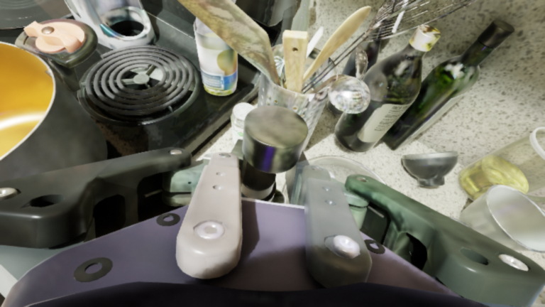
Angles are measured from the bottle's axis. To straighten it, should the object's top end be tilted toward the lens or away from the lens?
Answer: Toward the lens, 12 degrees.

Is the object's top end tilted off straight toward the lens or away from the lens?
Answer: Away from the lens, 12 degrees.

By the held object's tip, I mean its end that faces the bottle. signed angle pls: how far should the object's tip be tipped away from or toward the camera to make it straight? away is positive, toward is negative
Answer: +12°

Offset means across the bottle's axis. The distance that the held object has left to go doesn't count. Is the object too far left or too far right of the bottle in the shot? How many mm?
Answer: Right, 5.0 mm

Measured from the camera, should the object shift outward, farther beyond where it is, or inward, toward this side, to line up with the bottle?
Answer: Outward
